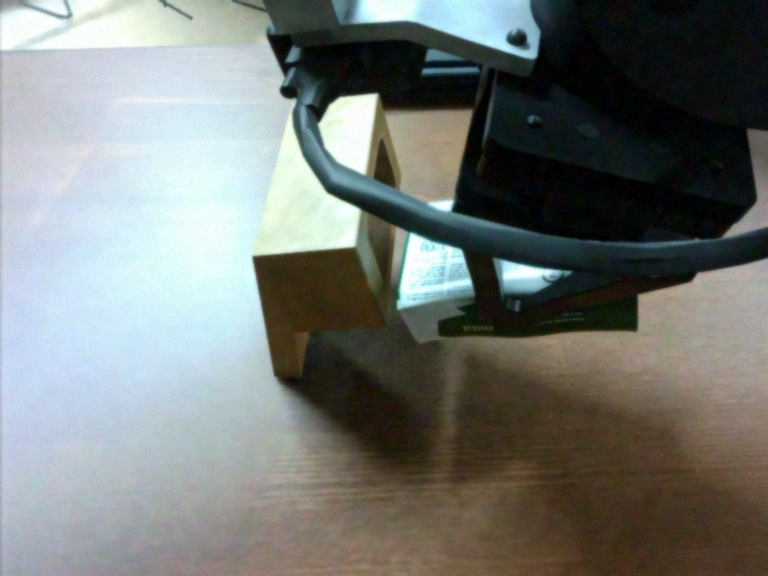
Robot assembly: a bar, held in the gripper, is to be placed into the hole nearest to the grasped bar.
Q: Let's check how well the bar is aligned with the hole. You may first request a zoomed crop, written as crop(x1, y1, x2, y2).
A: crop(220, 70, 660, 510)
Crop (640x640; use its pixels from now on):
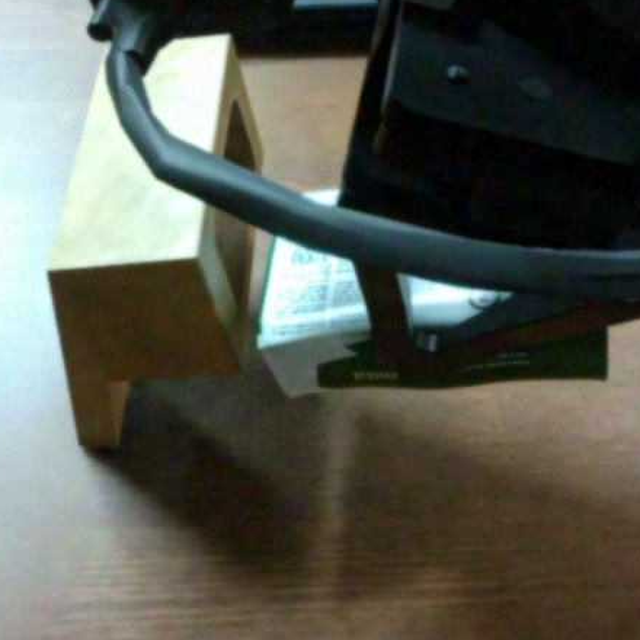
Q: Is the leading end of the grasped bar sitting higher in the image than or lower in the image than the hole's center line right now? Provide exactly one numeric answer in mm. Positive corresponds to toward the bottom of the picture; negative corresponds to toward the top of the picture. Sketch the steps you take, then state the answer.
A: Leading end at (281, 289), hole at (236, 196)
Gap along the axis ≈ 10.5 mm
Pushed straight in, it lands at (245, 292)
Its miss has a component of 96.4 px toward the bottom of the picture
Scale that way ≈ 3.56 px/mm
Offset = 96.4 / 3.56 = 27.1 mm
=> +27.1
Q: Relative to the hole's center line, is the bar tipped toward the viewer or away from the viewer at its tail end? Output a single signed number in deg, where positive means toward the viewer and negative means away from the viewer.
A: +8
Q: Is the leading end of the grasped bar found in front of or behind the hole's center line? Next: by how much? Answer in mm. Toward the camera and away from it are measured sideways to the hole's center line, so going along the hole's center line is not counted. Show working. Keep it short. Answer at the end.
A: Leading end at (281, 289), hole at (236, 196)
Gap along the axis ≈ 10.5 mm
Pushed straight in, it lands at (245, 292)
Its miss has a component of 0.4 px away from the viewer
Scale that way ≈ 0.78 px/mm
Offset = 0.4 / 0.78 = 0.5 mm
=> 0.5 mm behind
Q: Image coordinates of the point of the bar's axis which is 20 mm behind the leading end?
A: (351, 283)
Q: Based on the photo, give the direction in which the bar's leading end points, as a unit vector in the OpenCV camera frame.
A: [-0.93, 0.07, 0.36]
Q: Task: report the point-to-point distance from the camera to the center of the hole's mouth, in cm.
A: 29.2 cm
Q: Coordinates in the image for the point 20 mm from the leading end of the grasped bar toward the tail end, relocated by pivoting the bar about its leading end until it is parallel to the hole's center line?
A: (353, 283)
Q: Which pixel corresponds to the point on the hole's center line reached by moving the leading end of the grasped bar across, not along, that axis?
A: (273, 192)
